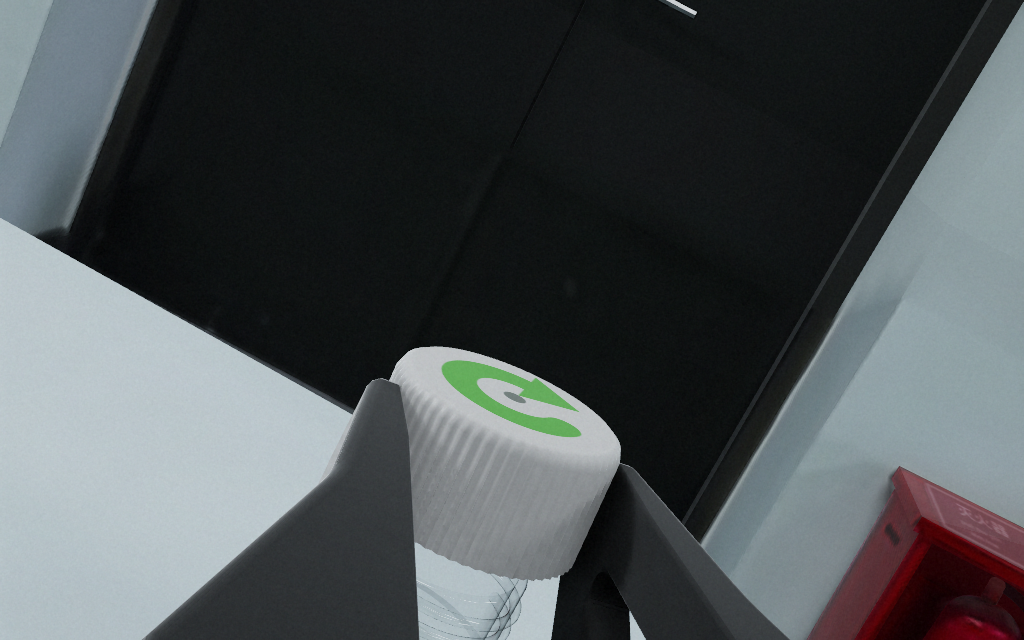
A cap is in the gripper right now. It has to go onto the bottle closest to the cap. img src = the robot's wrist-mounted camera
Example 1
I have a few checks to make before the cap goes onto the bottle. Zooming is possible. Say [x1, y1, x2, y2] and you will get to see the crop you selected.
[270, 270, 640, 640]
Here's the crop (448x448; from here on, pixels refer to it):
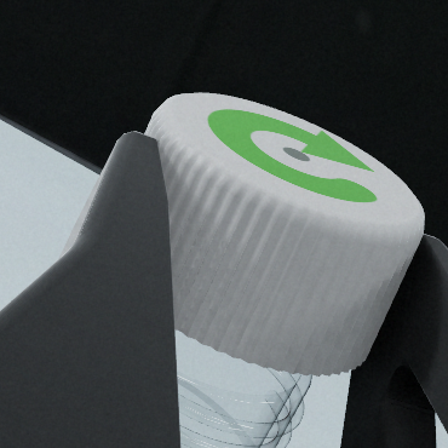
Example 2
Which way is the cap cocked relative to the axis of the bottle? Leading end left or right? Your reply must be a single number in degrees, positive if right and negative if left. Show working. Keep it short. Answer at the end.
Leading end at (234, 292)
10 mm back along its center line: (270, 211)
If it were straight, that would be at (275, 215)
The difference has a component of 5.9 px left
At about 9.41 px/mm, that's 5.9 / 9.41 = 0.6 mm
Its back end leans asin(0.6 / 10) = 3° that way, so its leading end points right
So: 3
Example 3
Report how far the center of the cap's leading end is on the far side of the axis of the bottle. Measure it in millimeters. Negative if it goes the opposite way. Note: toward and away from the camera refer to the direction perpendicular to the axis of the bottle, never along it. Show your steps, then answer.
Leading end at (234, 292), bottle at (202, 321)
Gap along the axis ≈ 5.1 mm
Pushed straight on, it lands at (214, 330)
Its miss has a component of 2.0 px towards the camera
Scale that way ≈ 4.16 px/mm
Offset = 2.0 / 4.16 = 0.5 mm
So: -0.5
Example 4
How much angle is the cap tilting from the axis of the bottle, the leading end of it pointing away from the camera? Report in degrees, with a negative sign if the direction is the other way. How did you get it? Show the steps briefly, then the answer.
Leading end at (234, 292)
10 mm back along its center line: (270, 211)
If it were straight, that would be at (275, 215)
The difference has a component of 1.8 px away from the camera
At about 3.48 px/mm, that's 1.8 / 3.48 = 0.5 mm
Its back end leans asin(0.5 / 10) = 3° that way, so its leading end points towards the camera
So: -3
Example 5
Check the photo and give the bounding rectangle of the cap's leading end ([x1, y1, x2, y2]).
[98, 218, 368, 376]
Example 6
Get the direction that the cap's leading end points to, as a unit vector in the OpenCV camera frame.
[-0.39, 0.89, 0.22]
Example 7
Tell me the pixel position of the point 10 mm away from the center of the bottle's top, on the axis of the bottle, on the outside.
(241, 246)
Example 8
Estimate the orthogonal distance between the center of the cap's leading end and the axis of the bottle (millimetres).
1.7 mm
